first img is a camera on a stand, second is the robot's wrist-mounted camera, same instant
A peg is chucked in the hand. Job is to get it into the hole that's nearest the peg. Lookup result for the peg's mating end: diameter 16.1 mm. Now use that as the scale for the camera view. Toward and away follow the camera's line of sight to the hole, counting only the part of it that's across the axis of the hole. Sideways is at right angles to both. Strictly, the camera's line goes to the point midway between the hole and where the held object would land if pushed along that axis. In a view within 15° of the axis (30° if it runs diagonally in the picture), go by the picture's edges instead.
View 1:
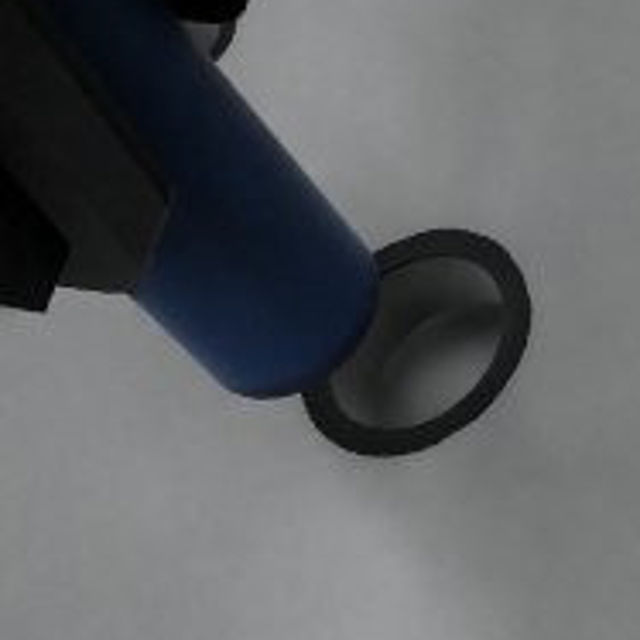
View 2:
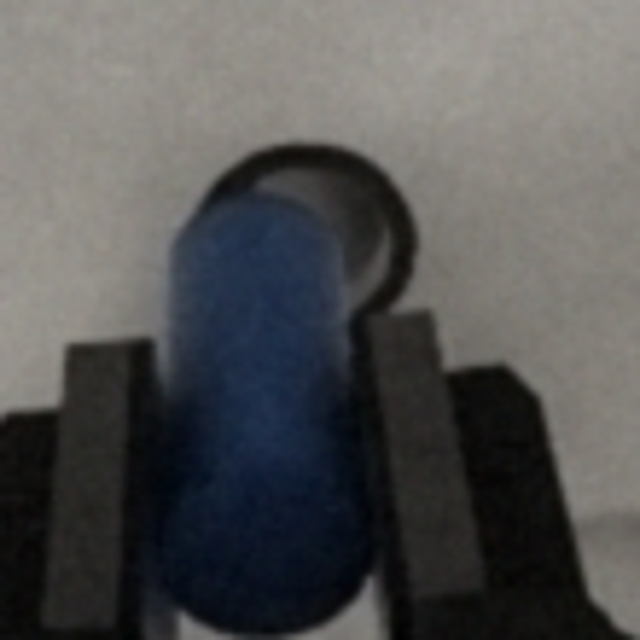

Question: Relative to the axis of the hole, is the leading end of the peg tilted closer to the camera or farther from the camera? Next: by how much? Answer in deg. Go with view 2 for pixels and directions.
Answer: 4° closer

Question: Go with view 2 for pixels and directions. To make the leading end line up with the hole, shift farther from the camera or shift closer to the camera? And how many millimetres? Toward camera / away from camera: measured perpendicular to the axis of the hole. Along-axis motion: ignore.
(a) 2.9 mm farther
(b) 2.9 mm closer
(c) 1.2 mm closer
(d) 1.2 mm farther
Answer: a

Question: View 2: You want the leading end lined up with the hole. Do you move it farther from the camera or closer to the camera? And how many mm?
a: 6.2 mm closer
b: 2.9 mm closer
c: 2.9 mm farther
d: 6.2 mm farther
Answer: c

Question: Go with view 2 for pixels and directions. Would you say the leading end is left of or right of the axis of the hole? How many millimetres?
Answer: 4.7 mm left

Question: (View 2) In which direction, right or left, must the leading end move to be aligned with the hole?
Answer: Right

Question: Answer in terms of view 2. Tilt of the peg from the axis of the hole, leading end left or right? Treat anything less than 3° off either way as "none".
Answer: none
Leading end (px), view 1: (291, 313)
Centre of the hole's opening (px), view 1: (413, 340)
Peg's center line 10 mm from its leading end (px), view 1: (231, 247)
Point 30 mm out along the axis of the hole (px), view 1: (220, 140)
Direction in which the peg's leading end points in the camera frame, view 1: [0.35, 0.44, 0.82]
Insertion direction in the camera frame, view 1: [0.42, 0.44, 0.79]
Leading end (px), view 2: (254, 270)
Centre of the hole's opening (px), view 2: (304, 248)
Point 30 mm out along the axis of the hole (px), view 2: (313, 371)
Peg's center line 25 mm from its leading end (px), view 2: (261, 396)
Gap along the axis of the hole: 12.3 mm
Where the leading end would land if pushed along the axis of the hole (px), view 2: (253, 223)
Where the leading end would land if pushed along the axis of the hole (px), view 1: (366, 386)

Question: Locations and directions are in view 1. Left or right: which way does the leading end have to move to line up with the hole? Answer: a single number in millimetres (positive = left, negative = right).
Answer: -5.5

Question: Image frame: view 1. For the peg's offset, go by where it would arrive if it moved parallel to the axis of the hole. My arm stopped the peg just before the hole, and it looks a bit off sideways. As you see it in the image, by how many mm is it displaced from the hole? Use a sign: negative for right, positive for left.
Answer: +5.5 mm
